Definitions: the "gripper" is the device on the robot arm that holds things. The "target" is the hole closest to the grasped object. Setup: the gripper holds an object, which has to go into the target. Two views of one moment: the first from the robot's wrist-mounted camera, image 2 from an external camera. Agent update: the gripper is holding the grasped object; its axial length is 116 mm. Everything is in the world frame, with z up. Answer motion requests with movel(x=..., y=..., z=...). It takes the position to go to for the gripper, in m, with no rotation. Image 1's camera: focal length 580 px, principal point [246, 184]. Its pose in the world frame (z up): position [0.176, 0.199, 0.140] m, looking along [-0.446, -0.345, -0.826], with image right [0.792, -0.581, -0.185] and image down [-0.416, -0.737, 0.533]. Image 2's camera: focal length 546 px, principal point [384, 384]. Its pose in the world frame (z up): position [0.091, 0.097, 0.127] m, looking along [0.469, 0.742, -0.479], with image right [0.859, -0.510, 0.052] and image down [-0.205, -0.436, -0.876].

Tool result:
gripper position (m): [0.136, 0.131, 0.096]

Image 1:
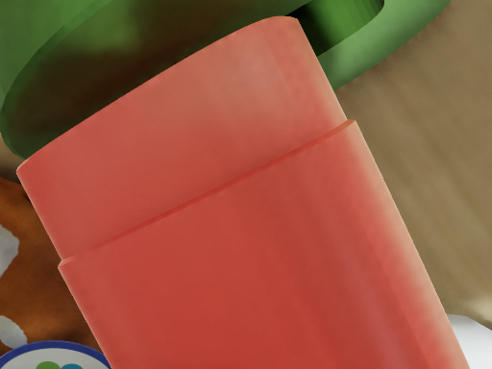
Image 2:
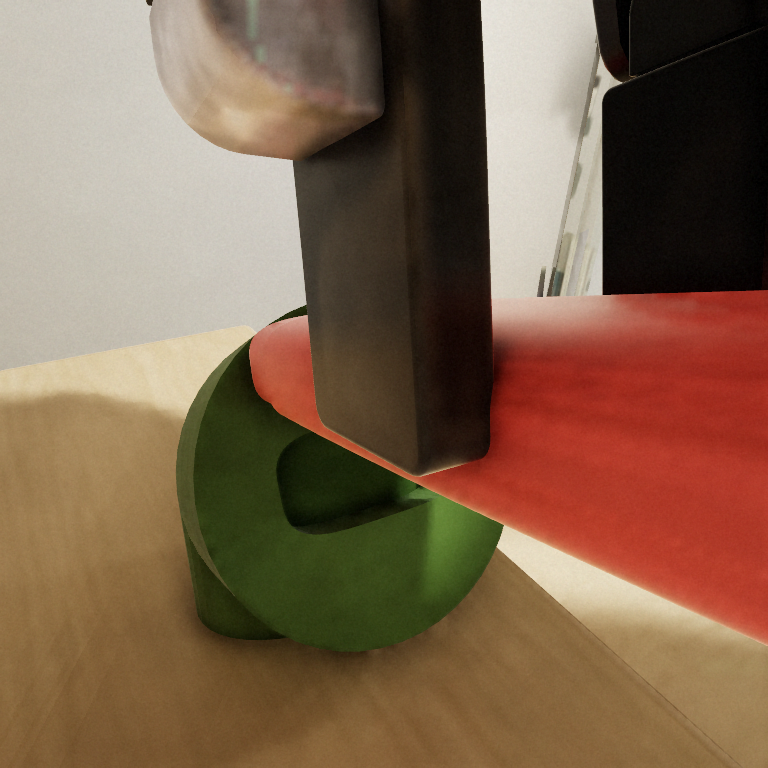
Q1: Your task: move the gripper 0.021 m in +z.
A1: movel(x=0.136, y=0.131, z=0.117)
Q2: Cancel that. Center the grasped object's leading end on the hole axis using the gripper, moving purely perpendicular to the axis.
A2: movel(x=0.140, y=0.117, z=0.074)
